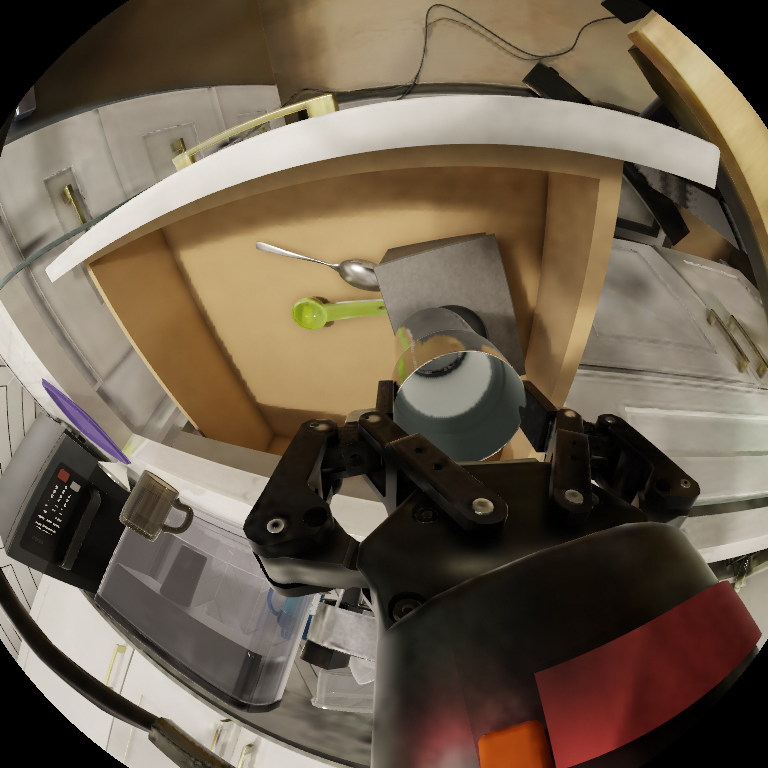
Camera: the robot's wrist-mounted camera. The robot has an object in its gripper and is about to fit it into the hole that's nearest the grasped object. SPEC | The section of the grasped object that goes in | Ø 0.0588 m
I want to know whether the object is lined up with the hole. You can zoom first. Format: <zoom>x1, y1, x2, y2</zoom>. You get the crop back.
<zoom>360, 240, 540, 420</zoom>
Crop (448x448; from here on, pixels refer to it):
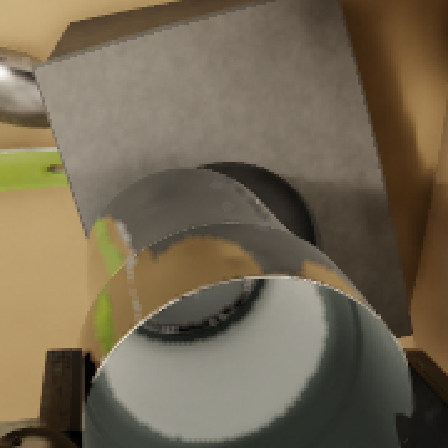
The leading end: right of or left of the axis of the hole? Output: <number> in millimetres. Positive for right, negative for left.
-15.5
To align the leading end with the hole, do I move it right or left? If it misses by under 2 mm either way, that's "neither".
right
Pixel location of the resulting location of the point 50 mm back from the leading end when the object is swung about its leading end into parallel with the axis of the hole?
[189, 302]
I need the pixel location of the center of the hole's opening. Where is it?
[228, 258]
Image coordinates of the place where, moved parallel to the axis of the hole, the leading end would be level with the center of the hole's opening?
[179, 250]
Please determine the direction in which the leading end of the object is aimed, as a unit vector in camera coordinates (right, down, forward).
[-0.01, -0.47, 0.88]
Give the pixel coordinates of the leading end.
[180, 255]
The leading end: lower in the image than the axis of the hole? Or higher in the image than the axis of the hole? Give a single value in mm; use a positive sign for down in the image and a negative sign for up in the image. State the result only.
-1.6
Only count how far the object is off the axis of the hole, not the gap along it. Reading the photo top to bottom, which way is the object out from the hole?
Toward the top
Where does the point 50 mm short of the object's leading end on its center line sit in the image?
[209, 328]
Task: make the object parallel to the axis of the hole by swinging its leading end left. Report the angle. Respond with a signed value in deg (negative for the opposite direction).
-6.2
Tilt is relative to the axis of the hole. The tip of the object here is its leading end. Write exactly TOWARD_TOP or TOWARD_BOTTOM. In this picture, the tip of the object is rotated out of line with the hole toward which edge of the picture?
TOWARD_TOP
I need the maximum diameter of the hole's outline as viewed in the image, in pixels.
191 px
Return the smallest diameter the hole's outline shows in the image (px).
186 px
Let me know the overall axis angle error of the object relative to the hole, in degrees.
9.9 degrees
